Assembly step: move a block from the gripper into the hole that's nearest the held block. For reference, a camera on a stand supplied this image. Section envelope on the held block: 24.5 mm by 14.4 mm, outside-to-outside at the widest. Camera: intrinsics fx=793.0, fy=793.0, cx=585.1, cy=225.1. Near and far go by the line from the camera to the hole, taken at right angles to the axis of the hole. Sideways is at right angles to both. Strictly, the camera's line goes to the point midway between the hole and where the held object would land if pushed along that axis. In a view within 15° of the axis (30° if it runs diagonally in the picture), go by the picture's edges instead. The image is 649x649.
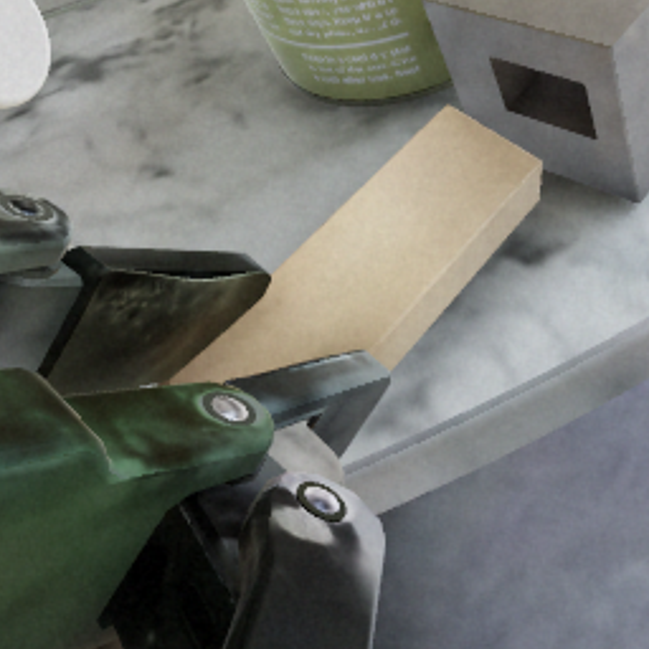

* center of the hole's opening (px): (542, 98)
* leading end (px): (495, 151)
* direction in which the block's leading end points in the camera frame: [0.55, -0.68, 0.48]
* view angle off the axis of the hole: 57 degrees
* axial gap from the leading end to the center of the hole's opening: 16.9 mm
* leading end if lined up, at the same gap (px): (497, 148)
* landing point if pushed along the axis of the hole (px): (540, 101)
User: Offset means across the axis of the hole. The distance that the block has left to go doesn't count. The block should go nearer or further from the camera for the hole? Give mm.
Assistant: Nearer, 1.8 mm.
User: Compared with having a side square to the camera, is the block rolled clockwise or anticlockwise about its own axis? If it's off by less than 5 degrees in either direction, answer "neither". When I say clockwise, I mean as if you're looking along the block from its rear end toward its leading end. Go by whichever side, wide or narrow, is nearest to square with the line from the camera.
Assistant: anticlockwise
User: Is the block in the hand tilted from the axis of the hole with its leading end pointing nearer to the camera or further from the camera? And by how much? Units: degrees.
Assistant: 0 degrees
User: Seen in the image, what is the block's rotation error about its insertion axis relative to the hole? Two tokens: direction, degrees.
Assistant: clockwise 18
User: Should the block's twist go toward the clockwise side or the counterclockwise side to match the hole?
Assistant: counterclockwise
